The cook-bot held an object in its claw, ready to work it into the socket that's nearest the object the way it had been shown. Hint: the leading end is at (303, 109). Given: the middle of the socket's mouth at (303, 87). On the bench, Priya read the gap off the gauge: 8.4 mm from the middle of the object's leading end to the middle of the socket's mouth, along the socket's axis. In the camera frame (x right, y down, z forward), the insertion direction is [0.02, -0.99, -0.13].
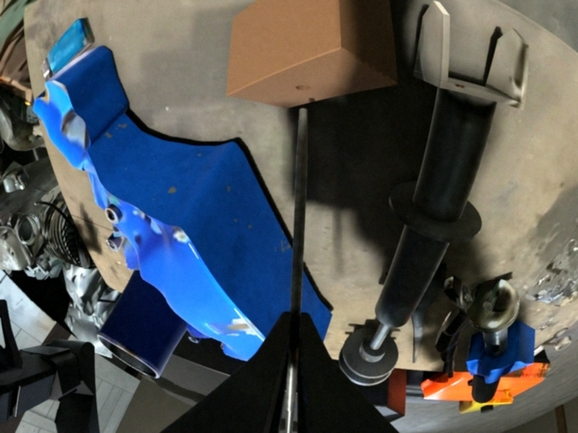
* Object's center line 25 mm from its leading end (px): (301, 172)
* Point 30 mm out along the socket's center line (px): (301, 163)
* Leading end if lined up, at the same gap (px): (303, 108)
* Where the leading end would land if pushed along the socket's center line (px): (303, 89)
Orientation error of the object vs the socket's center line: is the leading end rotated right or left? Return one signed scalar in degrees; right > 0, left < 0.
0.7
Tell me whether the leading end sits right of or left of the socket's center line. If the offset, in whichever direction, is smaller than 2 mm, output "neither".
neither
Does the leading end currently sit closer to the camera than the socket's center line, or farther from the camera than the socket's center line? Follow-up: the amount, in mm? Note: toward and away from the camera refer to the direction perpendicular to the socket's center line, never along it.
3 mm farther
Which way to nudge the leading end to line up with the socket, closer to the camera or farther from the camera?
Closer
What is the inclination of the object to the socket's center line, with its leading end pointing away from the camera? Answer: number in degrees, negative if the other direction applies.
5.6
